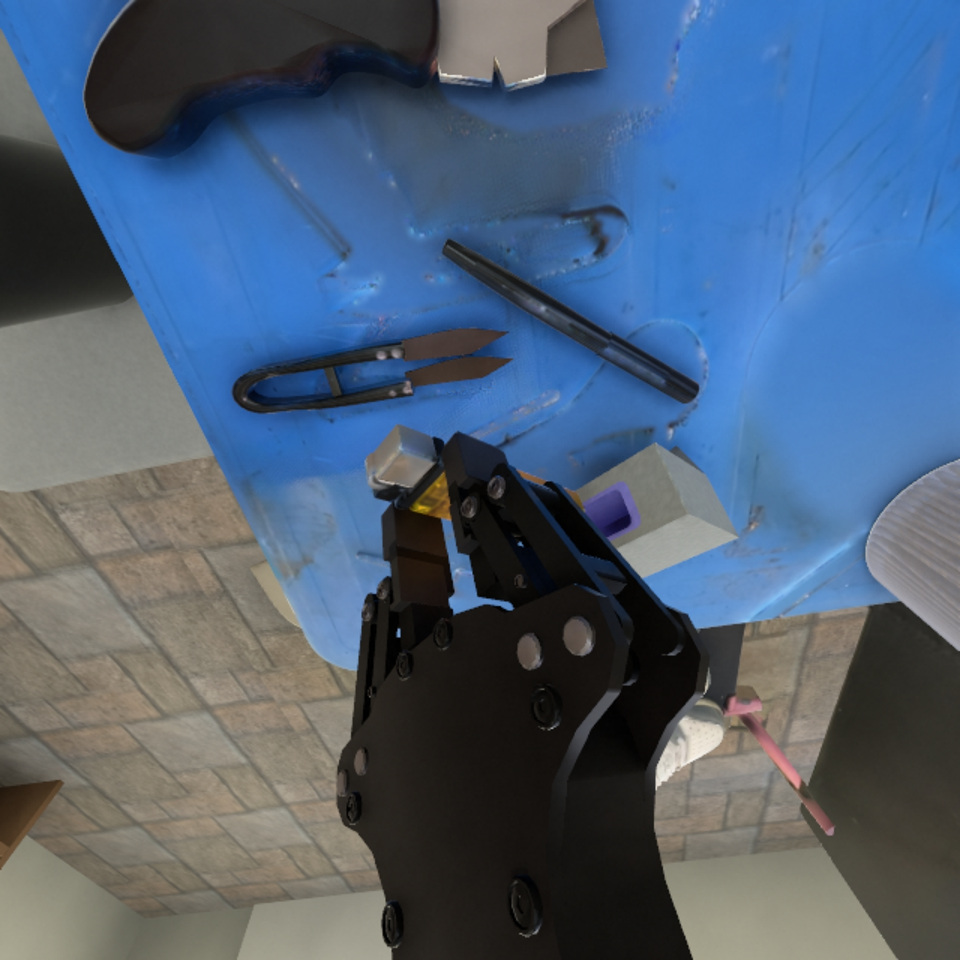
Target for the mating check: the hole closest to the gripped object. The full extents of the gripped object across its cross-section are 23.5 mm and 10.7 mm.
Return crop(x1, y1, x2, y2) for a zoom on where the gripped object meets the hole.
crop(350, 350, 680, 680)
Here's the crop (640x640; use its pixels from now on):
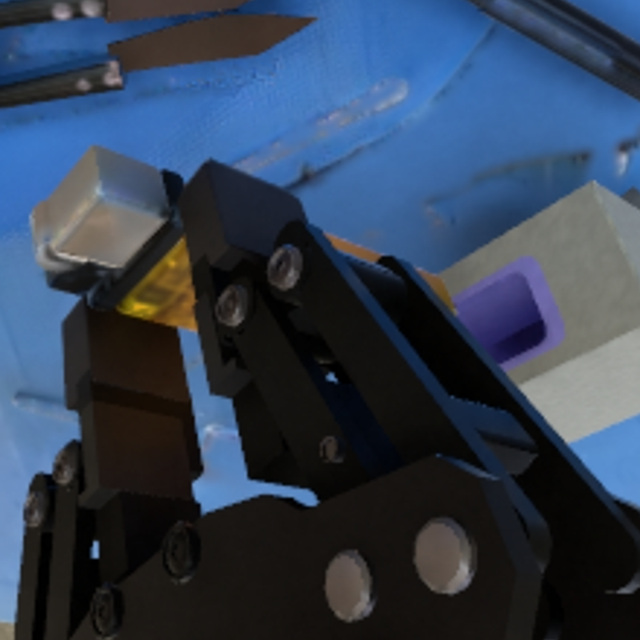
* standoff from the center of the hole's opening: 8.5 mm
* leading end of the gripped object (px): (410, 328)
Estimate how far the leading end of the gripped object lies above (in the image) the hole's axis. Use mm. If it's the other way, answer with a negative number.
-2.7
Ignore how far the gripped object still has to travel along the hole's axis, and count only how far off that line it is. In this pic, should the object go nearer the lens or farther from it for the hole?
Nearer
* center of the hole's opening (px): (475, 334)
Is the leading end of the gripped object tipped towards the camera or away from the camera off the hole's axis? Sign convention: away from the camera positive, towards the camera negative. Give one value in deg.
-2
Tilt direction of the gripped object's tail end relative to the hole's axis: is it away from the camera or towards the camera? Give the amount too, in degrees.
away, 2 deg
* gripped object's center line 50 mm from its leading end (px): (221, 269)
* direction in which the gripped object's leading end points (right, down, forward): [0.74, 0.25, 0.63]
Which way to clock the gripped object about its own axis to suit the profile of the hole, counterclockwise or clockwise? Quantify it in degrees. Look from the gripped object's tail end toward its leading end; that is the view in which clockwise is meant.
clockwise, 6 deg
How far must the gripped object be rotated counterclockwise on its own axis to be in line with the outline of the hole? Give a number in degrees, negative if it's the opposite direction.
-6
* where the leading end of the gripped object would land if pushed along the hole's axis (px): (435, 335)
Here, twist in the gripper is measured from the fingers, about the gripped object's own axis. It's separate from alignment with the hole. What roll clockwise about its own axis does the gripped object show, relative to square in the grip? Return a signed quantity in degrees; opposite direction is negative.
2
